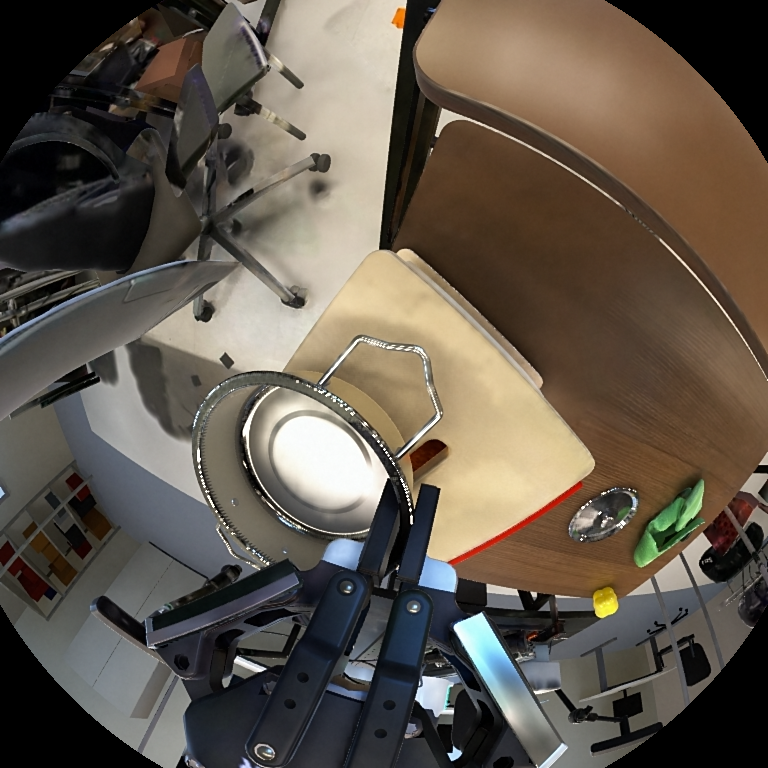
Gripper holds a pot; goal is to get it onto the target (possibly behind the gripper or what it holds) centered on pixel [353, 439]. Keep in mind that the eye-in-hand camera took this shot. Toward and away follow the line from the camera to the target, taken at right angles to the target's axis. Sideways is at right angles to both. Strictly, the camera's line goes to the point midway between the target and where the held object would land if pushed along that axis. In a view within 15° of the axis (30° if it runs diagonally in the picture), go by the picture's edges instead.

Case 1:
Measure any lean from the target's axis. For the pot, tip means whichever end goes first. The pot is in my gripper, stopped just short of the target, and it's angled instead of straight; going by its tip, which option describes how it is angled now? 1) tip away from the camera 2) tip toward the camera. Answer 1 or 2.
1
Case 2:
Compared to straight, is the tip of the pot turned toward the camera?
No
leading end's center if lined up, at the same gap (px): (345, 457)
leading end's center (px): (317, 465)
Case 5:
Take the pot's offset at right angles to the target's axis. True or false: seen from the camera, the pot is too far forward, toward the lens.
False
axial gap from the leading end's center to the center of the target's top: 13.4 mm
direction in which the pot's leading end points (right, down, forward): [0.25, -0.22, 0.94]
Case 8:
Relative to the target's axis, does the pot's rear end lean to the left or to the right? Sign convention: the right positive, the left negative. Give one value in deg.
-9
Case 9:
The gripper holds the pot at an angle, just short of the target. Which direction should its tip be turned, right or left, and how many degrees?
Left, 9 degrees
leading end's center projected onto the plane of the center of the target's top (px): (326, 448)
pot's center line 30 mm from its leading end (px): (284, 499)
